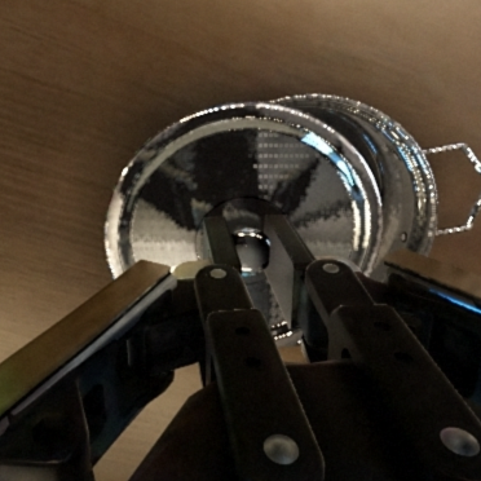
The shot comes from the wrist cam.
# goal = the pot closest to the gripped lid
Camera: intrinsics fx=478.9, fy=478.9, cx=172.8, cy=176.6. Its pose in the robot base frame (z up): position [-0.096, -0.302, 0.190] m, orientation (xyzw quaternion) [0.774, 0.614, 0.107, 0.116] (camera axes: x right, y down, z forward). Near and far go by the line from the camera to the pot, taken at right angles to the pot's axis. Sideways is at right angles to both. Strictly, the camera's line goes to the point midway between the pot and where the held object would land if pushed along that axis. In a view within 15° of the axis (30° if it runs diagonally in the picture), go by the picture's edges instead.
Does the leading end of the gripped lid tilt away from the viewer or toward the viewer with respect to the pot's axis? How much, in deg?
1° toward
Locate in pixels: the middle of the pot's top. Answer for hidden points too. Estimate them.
(301, 231)
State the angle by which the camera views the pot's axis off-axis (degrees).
29
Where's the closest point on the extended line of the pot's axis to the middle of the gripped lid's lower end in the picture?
(302, 233)
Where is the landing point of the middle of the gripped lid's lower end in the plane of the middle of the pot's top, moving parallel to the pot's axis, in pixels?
(241, 235)
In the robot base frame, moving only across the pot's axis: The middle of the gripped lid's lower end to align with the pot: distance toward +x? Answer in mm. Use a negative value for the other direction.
3.6
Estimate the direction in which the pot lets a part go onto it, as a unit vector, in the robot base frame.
[0.00, 0.00, -1.00]
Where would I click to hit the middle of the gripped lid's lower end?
(242, 237)
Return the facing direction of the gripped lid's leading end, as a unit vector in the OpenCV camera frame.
[-0.01, -0.33, 0.94]
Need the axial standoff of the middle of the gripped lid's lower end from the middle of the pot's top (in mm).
1.8
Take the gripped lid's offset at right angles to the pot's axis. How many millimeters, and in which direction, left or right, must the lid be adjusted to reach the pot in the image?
19.8 mm, right
